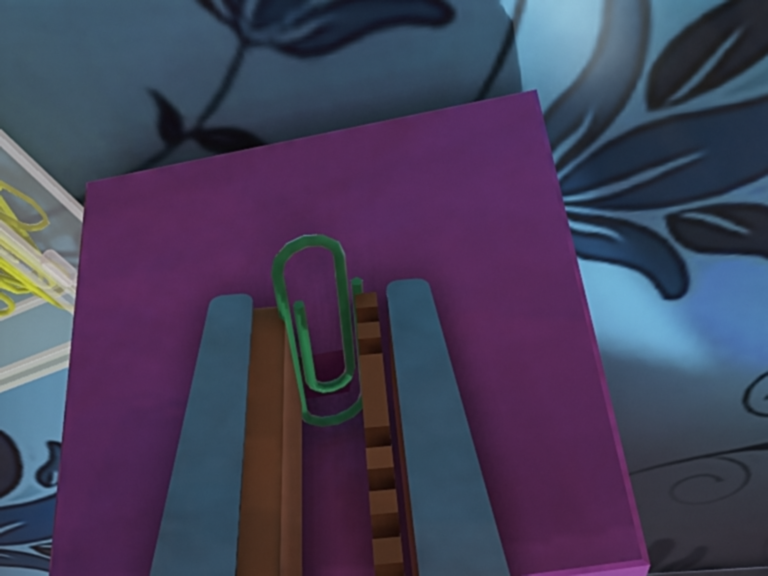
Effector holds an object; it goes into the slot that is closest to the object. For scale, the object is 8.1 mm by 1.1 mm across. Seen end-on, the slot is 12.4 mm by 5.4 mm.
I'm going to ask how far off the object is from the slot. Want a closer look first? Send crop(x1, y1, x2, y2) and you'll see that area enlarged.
crop(210, 156, 630, 576)
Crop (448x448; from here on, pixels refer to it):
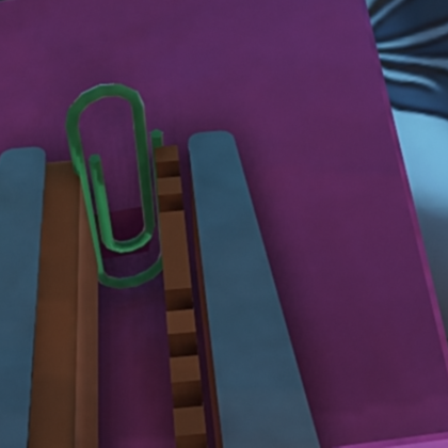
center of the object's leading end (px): (135, 284)
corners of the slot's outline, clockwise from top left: (41, 223), (150, 205), (154, 250), (42, 269)
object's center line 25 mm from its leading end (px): (114, 120)
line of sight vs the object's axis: 33°
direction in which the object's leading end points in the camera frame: [0.03, 0.66, 0.75]
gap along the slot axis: 1 mm
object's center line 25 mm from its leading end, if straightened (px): (58, 180)
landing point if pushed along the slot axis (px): (138, 287)
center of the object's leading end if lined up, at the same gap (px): (93, 232)
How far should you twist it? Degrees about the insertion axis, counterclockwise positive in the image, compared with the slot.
-15
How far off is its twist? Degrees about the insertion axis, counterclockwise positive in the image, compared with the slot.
+15
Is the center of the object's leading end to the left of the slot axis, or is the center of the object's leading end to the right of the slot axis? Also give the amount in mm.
right, 5 mm
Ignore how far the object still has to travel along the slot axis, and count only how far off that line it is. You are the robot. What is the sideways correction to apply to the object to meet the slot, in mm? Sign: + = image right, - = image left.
-5 mm
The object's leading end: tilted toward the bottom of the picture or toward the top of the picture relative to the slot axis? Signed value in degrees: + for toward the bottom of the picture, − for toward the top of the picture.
13
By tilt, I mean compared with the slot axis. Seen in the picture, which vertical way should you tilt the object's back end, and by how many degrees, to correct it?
Down, 13°
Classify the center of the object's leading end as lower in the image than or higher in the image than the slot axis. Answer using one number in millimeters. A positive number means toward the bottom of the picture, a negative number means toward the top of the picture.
6
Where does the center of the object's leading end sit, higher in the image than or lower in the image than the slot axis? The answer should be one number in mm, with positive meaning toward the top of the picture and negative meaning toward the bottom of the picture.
-6
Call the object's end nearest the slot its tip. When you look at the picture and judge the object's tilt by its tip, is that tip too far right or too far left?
The tip is too far left.
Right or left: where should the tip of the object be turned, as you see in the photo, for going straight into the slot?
right
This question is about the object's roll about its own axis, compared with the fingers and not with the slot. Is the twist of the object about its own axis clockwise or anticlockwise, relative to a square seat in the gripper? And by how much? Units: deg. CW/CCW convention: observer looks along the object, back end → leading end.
anticlockwise, 14°
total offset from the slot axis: 8 mm
